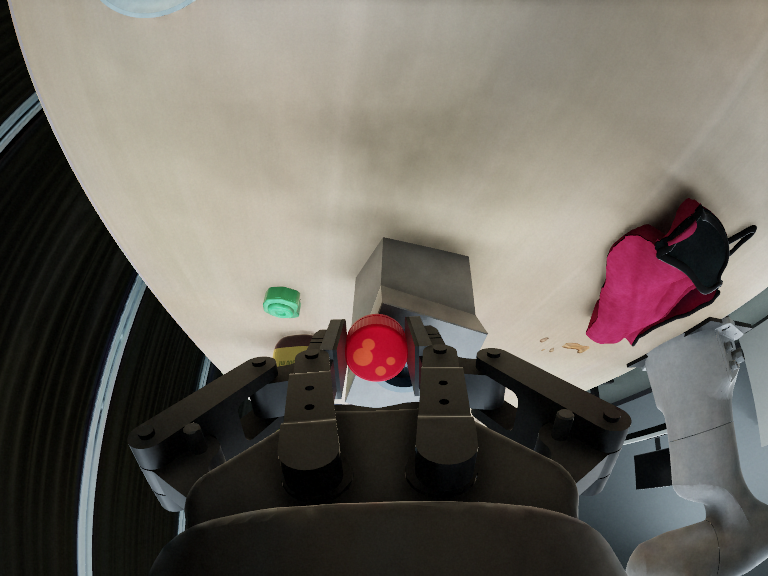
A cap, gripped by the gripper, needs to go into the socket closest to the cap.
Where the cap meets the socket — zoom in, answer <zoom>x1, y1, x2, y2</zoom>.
<zoom>260, 230, 470, 440</zoom>
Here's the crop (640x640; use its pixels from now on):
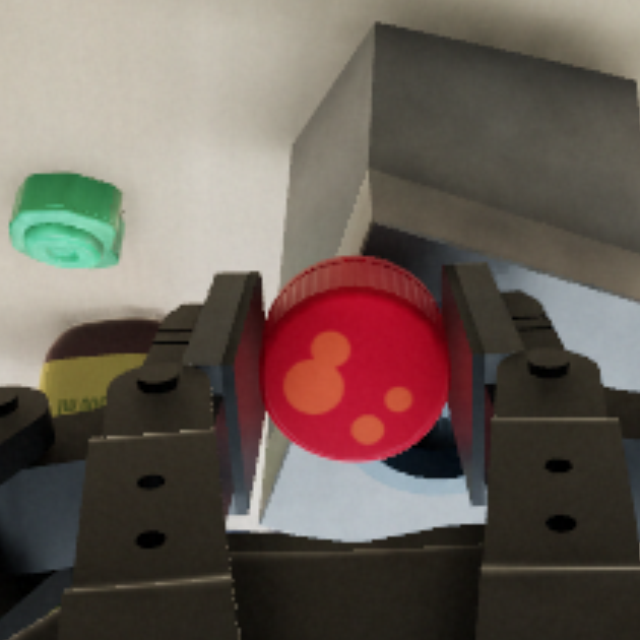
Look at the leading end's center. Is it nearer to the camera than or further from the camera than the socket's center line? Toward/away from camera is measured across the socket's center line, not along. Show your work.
Leading end at (354, 341), socket at (445, 404)
Gap along the axis ≈ 4.9 mm
Pushed straight in, it lands at (353, 327)
Its miss has a component of 86.1 px nearer to the camera
Scale that way ≈ 5.09 px/mm
Offset = 86.1 / 5.09 = 16.9 mm
Final answer: Nearer
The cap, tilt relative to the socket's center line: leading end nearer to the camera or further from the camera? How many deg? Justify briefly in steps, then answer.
If it were straight, the cap would be seen about 29° from end-on
It's seen about 22° from end-on
Its tail end leans 29 - 22 = 7° nearer to the camera, so its leading end points further from the camera
Final answer: Further, 7°
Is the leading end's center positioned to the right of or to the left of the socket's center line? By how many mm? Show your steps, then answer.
Leading end at (354, 341), socket at (445, 404)
Gap along the axis ≈ 4.9 mm
Pushed straight in, it lands at (353, 327)
Its miss has a component of 82.0 px to the left
Scale that way ≈ 5.93 px/mm
Offset = 82.0 / 5.93 = 13.8 mm
Final answer: Left, 13.8 mm
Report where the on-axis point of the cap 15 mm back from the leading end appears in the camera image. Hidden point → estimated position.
(355, 379)
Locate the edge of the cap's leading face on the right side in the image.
(445, 331)
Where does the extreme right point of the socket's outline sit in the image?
(538, 392)
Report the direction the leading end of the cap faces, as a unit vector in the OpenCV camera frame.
[-0.04, -0.21, 0.98]
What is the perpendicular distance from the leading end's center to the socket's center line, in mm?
21.8 mm
